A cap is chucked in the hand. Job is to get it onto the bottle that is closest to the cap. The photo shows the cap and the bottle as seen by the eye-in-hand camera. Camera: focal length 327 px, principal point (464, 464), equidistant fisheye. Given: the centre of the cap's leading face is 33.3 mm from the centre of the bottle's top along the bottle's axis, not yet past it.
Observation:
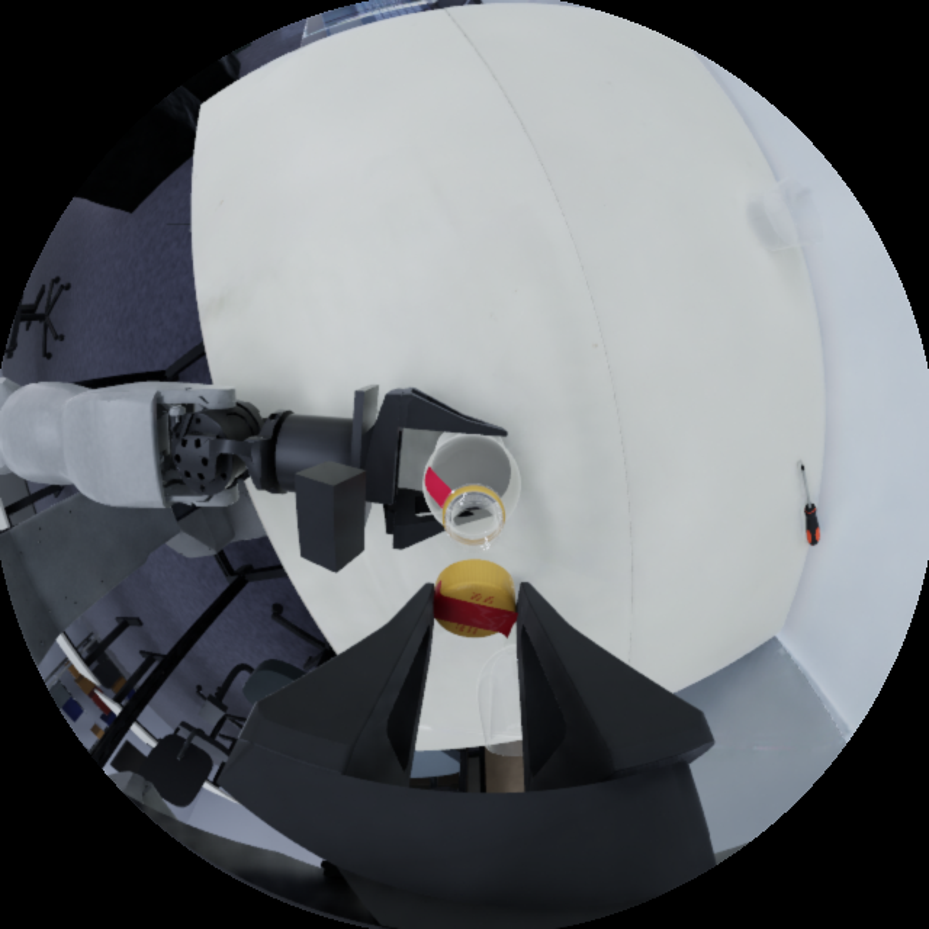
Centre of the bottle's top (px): (474, 529)
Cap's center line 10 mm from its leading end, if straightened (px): (475, 606)
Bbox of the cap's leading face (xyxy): [435, 559, 514, 615]
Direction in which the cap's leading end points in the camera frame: [0.04, -0.37, 0.93]
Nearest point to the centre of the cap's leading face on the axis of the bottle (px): (476, 571)
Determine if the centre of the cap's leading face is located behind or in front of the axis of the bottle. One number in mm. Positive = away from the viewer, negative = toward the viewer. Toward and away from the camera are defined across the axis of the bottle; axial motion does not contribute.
+8
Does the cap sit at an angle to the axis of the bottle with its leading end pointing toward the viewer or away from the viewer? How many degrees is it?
Toward, 5°
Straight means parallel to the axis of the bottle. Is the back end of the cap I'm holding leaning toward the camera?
No.
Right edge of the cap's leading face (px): (514, 588)
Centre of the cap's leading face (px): (474, 589)
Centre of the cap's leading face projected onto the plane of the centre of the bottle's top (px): (473, 545)
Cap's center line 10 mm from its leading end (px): (474, 608)
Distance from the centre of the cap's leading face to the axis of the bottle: 8 mm
